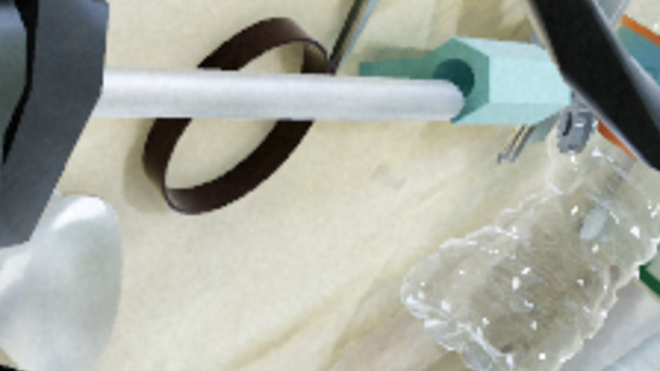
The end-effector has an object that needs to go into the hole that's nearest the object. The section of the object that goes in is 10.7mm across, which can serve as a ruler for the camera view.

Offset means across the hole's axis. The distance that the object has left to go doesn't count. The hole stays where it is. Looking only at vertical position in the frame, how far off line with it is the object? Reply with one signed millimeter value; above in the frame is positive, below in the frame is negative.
-6 mm
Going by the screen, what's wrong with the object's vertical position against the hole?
It's low
